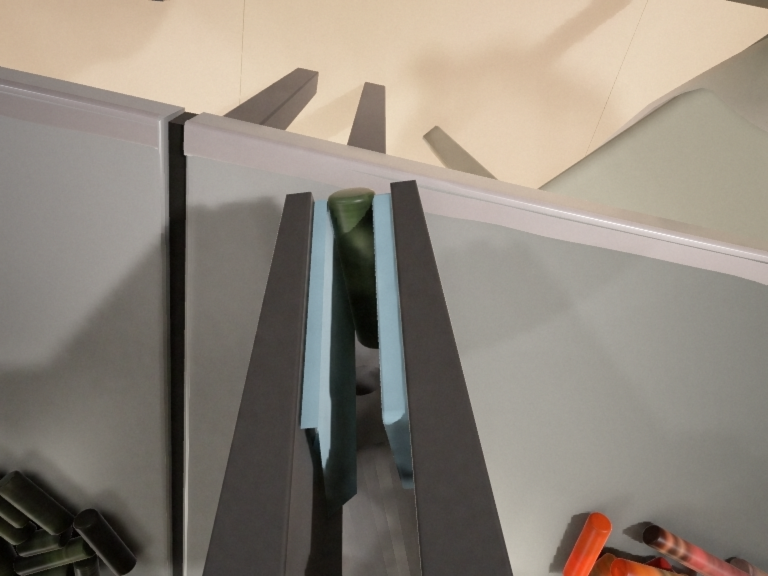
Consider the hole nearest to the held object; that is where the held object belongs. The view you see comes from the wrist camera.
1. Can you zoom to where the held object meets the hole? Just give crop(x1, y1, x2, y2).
crop(220, 180, 500, 460)
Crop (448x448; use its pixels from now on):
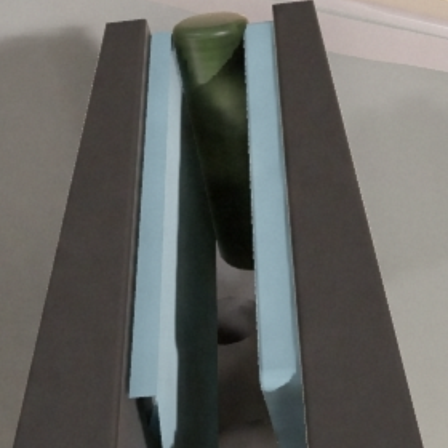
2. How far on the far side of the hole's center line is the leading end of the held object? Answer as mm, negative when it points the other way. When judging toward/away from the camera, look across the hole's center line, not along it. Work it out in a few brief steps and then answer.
Leading end at (252, 256), hole at (227, 319)
Gap along the axis ≈ 7.9 mm
Pushed straight in, it lands at (261, 304)
Its miss has a component of 8.5 px away from the camera
Scale that way ≈ 4.87 px/mm
Offset = 8.5 / 4.87 = 1.7 mm
Answer: 1.7
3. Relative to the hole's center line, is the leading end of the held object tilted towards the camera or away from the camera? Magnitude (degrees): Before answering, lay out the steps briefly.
Leading end at (252, 256)
30 mm back along its center line: (216, 51)
If it were straight, that would be at (213, 33)
The difference has a component of 15.2 px towards the camera
At about 3.18 px/mm, that's 15.2 / 3.18 = 4.8 mm
Its rear end leans asin(4.8 / 30) = 9° that way, so its leading end points away from the camera
Answer: 9° away
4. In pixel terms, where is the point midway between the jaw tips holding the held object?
(230, 117)
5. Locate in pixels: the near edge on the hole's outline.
(231, 344)
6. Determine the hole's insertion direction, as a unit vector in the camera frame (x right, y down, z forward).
[0.14, 0.86, 0.49]
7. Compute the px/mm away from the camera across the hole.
5.0
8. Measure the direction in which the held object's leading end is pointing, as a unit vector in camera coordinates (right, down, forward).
[0.12, 0.77, 0.62]
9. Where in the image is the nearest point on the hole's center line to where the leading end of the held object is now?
(217, 271)
